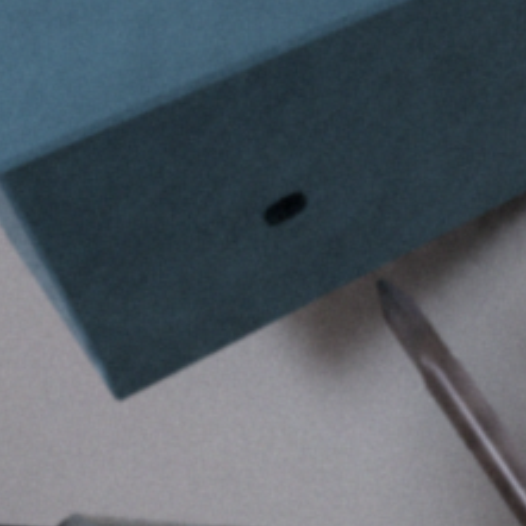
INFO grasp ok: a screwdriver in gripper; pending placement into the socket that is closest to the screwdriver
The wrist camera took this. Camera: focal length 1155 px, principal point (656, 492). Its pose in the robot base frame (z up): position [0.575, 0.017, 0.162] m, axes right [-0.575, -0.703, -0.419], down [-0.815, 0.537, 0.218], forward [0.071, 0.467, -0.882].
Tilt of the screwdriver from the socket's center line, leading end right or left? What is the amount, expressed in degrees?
0 degrees
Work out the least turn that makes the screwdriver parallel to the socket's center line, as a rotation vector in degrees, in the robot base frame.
[0, -1, -1]
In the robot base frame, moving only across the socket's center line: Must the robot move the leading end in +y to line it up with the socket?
yes
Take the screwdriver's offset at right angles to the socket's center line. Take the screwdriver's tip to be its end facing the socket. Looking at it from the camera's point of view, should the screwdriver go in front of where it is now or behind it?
front
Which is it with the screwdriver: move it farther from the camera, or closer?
Move it closer to the camera, 2.6 mm.
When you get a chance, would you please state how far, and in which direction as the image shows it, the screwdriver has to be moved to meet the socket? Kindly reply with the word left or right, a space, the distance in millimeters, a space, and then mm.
left 4.2 mm
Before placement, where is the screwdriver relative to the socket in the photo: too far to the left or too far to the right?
It's too far to the right.
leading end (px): (378, 281)
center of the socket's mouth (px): (285, 209)
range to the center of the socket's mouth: 14.5 cm
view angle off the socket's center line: 65 degrees
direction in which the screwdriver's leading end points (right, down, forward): [-0.58, -0.81, 0.10]
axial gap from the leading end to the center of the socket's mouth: 12.3 mm
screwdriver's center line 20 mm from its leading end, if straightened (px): (474, 418)
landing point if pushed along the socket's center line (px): (321, 198)
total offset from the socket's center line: 4.9 mm
